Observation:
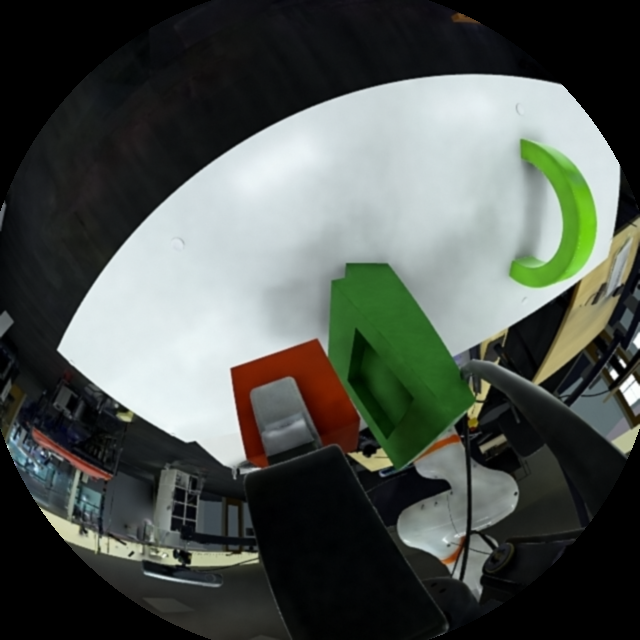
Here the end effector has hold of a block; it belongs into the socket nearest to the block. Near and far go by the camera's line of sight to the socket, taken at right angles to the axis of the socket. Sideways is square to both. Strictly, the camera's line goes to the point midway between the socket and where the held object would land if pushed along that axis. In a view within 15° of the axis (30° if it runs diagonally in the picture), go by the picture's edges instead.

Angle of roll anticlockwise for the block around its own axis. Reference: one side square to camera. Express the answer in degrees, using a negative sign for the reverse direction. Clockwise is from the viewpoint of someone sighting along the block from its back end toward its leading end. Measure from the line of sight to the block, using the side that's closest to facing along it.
27

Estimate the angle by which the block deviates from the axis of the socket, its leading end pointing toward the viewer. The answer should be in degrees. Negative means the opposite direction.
8

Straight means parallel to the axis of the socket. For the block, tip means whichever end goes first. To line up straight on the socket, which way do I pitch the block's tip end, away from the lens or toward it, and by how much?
Away from the lens, 8°

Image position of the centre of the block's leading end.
(338, 397)

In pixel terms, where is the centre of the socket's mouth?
(373, 387)

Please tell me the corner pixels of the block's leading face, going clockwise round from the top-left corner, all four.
(317, 337), (361, 418), (357, 449), (325, 385)

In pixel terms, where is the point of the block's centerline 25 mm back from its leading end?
(296, 413)

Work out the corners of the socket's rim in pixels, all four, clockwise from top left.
(355, 326), (414, 398), (386, 440), (347, 380)

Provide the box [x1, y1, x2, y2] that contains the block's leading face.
[317, 337, 361, 449]

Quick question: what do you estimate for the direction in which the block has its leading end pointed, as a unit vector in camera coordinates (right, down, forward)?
[0.93, -0.31, 0.20]

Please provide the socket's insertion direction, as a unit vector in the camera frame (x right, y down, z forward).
[0.91, -0.26, 0.32]

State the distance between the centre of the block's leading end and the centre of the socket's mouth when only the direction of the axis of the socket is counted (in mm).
22 mm

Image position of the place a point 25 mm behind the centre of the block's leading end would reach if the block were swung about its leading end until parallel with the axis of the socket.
(297, 413)

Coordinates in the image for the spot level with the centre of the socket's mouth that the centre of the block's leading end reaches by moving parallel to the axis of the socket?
(371, 383)
